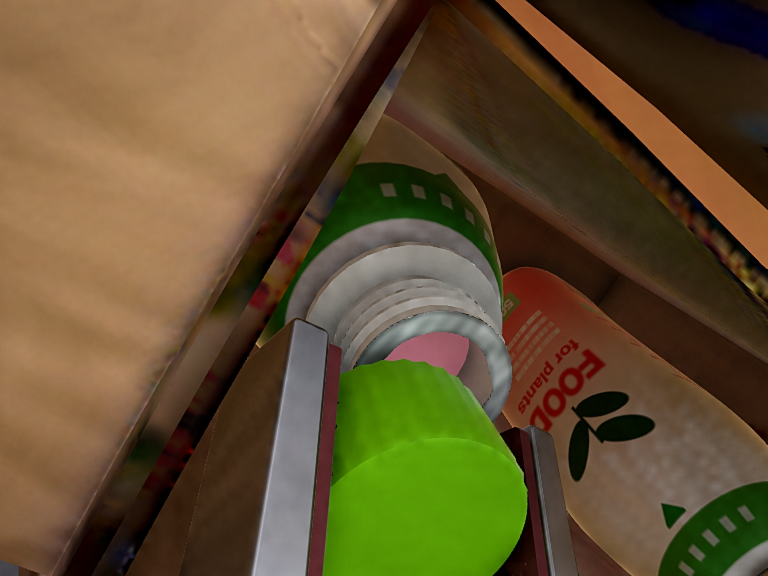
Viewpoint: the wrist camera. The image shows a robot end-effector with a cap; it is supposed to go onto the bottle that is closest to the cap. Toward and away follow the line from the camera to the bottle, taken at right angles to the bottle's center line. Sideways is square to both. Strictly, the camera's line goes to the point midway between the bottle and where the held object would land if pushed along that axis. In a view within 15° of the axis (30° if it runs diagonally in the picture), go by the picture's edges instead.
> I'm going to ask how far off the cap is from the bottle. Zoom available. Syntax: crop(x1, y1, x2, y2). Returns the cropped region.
crop(180, 136, 620, 576)
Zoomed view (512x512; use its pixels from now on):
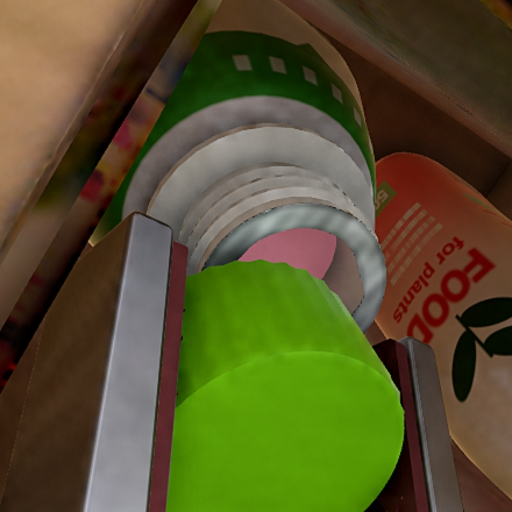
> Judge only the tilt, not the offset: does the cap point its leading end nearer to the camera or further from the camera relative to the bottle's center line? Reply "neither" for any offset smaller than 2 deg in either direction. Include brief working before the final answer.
If it were straight, the cap would be seen about 39° from end-on
It's seen about 42° from end-on
Its back end leans 42 - 39 = 3° further from the camera, so its leading end points nearer to the camera
Final answer: nearer
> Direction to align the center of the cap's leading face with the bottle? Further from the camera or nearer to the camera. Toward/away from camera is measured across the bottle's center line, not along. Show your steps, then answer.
Leading end at (234, 370), bottle at (292, 294)
Gap along the axis ≈ 3.4 mm
Pushed straight on, it lands at (228, 353)
Its miss has a component of 26.4 px further from the camera
Scale that way ≈ 6.43 px/mm
Offset = 26.4 / 6.43 = 4.1 mm
Final answer: nearer
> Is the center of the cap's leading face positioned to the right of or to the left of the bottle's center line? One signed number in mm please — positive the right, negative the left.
-10.5
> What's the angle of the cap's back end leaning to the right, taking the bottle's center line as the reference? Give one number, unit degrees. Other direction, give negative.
2
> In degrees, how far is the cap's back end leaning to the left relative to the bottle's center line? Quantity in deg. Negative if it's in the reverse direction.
-2
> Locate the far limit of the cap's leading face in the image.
(273, 450)
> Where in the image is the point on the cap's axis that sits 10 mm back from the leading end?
(258, 427)
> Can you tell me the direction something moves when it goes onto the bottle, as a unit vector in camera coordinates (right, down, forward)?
[-0.22, -0.38, 0.90]
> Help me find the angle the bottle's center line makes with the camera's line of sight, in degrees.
36
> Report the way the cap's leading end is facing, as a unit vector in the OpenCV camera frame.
[-0.28, -0.41, 0.87]
